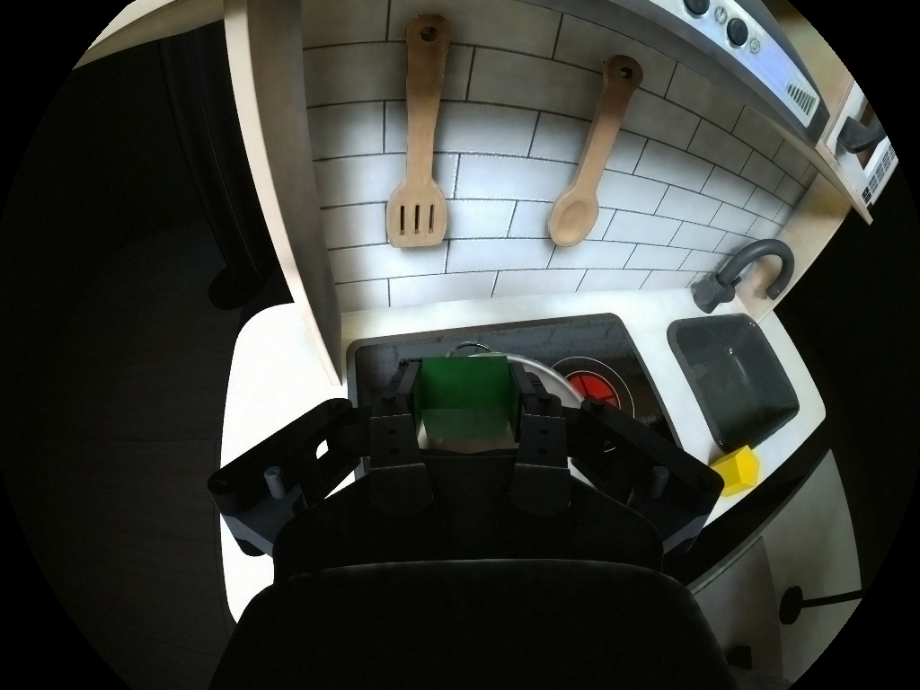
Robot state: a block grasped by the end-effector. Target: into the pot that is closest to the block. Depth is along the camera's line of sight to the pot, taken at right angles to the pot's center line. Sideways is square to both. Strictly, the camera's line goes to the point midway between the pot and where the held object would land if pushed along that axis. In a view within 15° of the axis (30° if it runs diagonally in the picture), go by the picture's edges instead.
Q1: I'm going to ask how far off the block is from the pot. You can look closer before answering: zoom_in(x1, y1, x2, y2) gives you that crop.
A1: zoom_in(240, 190, 740, 690)
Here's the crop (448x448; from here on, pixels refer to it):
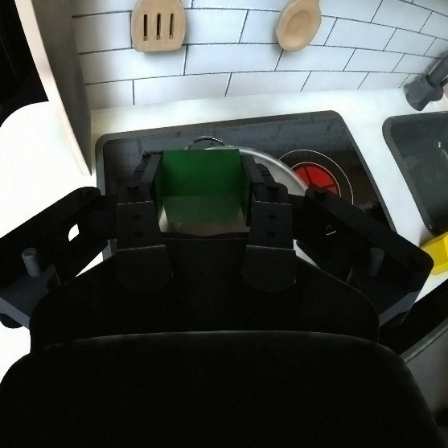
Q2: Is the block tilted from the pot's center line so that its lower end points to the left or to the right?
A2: Right
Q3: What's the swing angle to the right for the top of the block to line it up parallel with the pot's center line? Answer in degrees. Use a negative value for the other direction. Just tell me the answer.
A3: +6
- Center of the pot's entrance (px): (240, 225)
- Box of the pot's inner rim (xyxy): [149, 149, 320, 315]
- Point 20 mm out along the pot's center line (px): (248, 214)
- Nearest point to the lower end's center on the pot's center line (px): (247, 216)
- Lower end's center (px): (201, 201)
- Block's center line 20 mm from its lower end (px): (201, 186)
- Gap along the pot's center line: 16 mm
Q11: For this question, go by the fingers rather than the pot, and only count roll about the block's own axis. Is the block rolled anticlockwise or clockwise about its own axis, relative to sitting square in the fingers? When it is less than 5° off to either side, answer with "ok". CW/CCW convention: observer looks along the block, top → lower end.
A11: ok
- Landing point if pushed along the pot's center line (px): (198, 211)
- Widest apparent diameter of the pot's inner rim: 174 px
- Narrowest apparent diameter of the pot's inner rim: 163 px
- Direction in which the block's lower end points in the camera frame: [0.00, 0.60, 0.80]
